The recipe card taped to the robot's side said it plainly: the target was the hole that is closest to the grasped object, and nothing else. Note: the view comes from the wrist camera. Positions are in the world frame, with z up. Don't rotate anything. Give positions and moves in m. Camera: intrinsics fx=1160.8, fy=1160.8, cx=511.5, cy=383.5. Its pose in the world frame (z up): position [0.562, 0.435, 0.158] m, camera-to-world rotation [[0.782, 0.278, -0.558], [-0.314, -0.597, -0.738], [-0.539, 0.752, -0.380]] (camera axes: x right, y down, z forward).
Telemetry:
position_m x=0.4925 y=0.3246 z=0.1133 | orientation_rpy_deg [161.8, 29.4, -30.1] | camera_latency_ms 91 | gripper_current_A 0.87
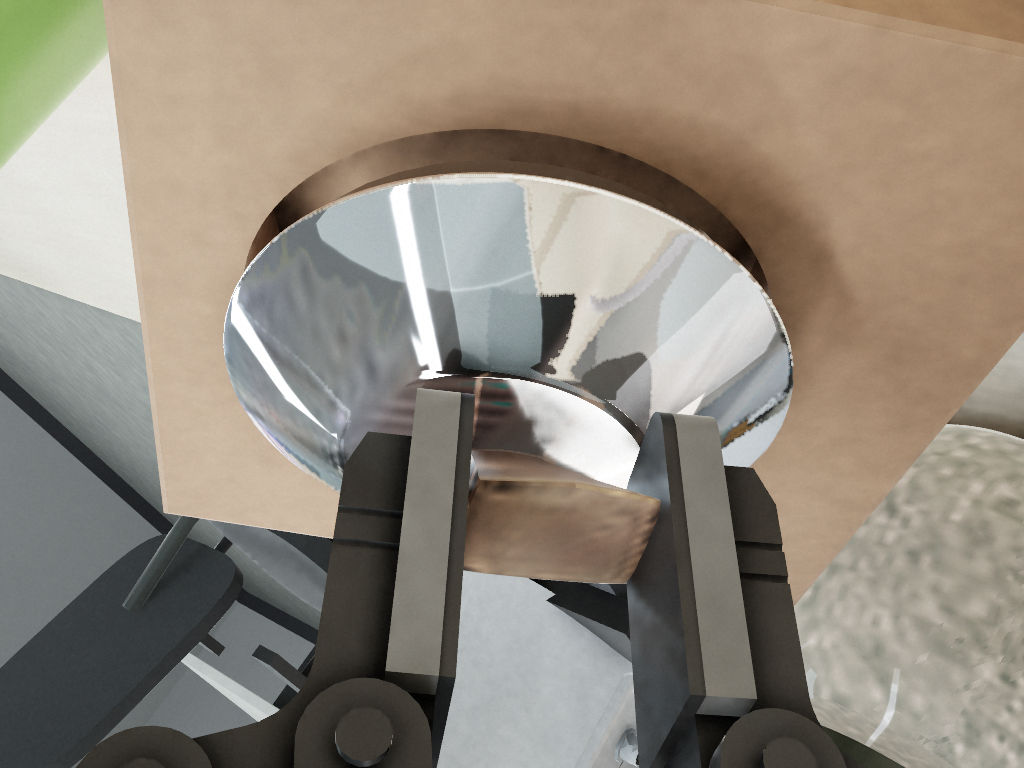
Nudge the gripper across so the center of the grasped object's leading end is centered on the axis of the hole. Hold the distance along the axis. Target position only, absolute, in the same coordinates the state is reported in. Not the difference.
x=0.4890 y=0.3169 z=0.1153
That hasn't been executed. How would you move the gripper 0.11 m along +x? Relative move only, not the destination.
x=0.1100 y=0.0000 z=0.0000
